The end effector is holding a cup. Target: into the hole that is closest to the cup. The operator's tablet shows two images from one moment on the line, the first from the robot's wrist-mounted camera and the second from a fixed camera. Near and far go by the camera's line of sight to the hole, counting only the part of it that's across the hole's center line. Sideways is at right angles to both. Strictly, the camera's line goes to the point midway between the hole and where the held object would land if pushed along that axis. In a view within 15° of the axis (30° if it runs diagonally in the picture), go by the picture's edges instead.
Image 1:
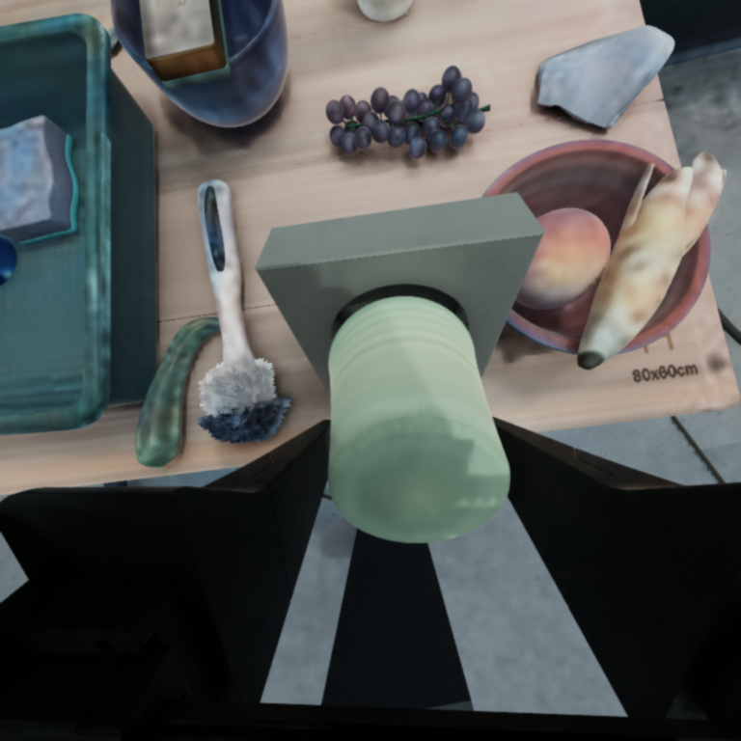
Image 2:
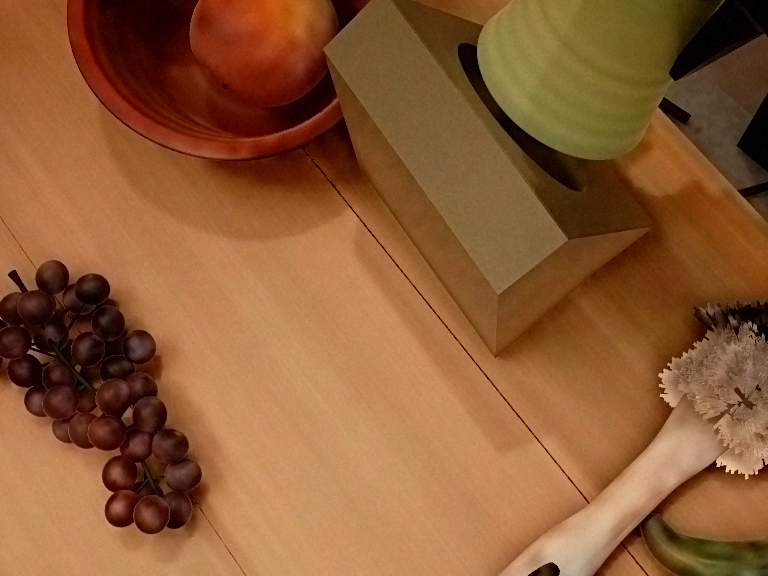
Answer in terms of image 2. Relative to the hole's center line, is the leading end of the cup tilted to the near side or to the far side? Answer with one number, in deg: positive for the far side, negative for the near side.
27
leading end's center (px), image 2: x=562, y=82

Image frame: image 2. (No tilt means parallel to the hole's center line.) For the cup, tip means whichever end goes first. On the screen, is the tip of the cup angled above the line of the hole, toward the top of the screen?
No

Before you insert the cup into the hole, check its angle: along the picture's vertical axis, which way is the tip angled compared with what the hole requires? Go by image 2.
Down
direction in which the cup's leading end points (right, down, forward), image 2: [-0.38, 0.50, 0.78]
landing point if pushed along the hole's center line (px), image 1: x=398, y=339
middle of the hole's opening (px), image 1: x=398, y=340
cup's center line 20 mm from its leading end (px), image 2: x=588, y=49
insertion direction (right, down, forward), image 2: [-0.70, 0.58, 0.42]
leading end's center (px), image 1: x=400, y=369
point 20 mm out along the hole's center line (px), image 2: x=560, y=84
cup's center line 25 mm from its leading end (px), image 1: x=403, y=393
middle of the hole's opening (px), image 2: x=524, y=116
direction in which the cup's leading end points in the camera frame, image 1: [0.04, -0.47, 0.88]
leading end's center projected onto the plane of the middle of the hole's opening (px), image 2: x=523, y=116

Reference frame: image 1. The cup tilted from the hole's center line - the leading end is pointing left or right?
left

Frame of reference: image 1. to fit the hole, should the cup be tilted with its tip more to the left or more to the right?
right
